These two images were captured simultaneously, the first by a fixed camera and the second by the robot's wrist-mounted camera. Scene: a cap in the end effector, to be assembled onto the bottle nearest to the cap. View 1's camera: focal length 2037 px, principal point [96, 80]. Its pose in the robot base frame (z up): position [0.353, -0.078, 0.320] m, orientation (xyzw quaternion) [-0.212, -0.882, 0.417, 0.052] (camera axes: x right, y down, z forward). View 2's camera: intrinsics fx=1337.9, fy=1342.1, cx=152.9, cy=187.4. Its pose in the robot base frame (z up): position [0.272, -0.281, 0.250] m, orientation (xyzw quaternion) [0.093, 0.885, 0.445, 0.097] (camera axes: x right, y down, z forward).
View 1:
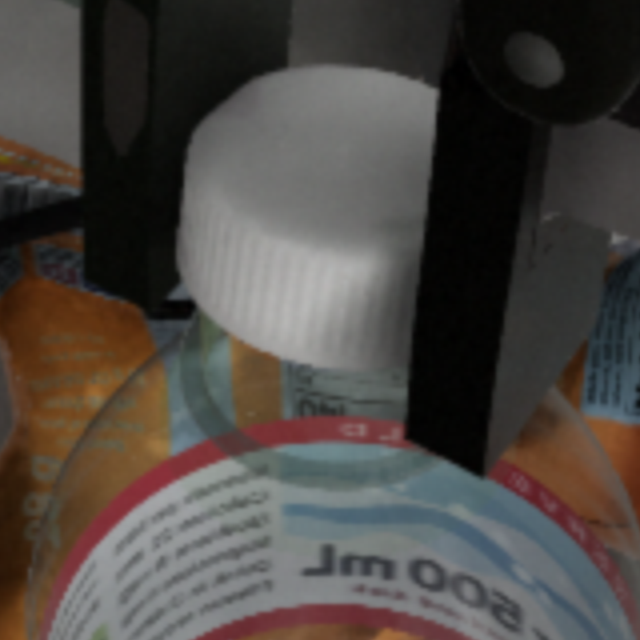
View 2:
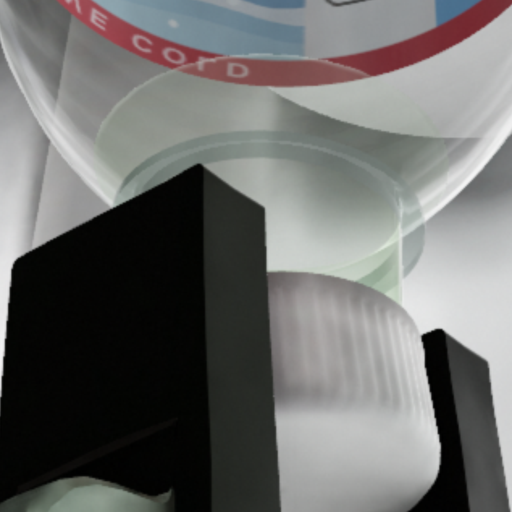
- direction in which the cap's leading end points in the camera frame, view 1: [-0.04, 0.82, 0.58]
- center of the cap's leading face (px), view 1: [336, 258]
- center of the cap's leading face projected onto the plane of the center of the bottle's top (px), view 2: [265, 243]
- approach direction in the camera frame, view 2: [0.09, -0.81, 0.58]
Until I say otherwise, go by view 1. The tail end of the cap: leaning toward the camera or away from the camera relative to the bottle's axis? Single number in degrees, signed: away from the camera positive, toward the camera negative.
6
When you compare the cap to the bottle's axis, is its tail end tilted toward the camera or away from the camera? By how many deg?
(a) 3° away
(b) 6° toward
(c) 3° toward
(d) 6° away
d
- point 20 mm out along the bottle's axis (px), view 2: [255, 448]
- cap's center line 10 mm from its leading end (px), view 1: [350, 164]
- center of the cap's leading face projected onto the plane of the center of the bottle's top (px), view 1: [338, 357]
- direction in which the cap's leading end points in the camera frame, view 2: [-0.05, -0.77, 0.64]
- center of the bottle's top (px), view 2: [265, 240]
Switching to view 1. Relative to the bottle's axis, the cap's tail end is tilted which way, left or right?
right
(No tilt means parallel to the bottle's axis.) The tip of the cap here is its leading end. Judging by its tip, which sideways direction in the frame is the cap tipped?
Left
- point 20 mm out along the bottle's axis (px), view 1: [335, 190]
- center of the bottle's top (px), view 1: [336, 354]
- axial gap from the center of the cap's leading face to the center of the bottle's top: 12.5 mm
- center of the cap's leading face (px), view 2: [259, 367]
